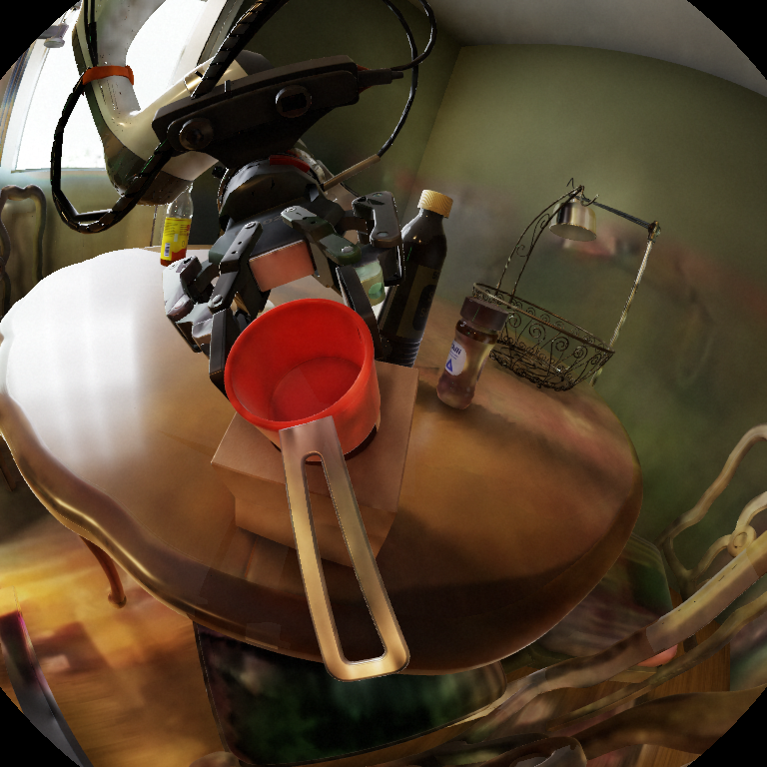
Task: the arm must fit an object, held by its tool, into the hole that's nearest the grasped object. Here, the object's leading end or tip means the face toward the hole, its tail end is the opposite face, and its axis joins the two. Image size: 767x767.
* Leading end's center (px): (320, 404)
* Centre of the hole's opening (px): (321, 412)
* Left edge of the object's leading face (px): (265, 414)
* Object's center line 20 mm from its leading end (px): (307, 379)
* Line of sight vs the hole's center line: 35°
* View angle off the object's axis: 31°
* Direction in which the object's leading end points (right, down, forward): [0.09, 0.50, 0.86]
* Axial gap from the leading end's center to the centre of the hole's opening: 7.8 mm
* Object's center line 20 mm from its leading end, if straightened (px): (318, 371)
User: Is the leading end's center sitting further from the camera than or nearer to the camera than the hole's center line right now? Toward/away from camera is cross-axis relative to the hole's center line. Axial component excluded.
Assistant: Nearer
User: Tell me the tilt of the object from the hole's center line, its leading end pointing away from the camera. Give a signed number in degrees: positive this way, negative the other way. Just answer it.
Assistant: 8
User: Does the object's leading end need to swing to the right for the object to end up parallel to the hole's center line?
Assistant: No
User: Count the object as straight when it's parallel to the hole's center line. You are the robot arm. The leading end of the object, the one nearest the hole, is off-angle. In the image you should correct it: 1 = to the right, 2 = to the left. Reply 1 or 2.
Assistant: 2
